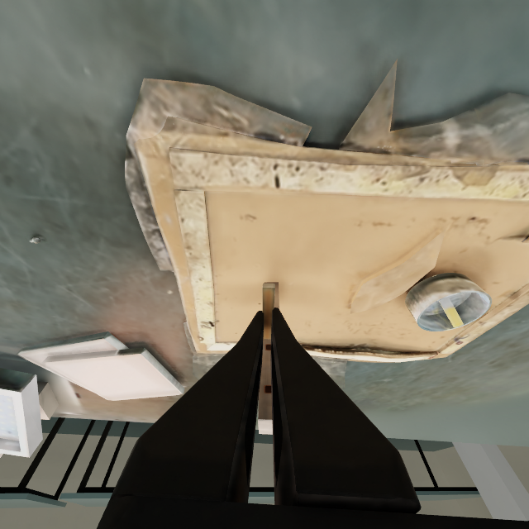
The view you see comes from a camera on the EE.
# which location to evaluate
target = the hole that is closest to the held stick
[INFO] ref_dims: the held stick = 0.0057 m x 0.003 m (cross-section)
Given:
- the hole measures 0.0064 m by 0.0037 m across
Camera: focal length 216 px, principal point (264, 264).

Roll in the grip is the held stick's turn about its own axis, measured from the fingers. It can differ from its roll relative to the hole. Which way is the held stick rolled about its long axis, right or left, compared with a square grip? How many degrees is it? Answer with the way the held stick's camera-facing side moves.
Can't tell exactly from this view: somewhere between 6° left and 23° right. I'd look again from closer, or from another side.

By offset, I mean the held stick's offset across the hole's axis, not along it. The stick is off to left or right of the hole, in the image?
Left

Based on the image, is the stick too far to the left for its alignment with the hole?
Yes

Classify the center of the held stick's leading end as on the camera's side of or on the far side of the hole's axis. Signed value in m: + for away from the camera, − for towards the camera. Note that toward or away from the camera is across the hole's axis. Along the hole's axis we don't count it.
-0.0047

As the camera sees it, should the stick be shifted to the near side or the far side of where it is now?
the far side

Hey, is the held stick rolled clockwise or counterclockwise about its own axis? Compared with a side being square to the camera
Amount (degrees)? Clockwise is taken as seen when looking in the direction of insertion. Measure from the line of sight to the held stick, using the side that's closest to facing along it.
Can't tell exactly from this view: probably between 7° clockwise and 22° counterclockwise. A closer look or another angle would help.

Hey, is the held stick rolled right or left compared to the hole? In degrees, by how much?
Can't tell exactly from this view: somewhere between 6° left and 23° right. I'd look again from closer, or from another side.
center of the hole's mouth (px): (271, 347)
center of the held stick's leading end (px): (267, 337)
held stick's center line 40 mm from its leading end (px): (268, 290)
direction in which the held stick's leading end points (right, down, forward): [-0.01, 0.75, 0.66]
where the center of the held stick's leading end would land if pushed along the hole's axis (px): (267, 354)
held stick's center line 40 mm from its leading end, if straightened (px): (267, 289)
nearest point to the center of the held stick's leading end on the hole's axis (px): (271, 330)
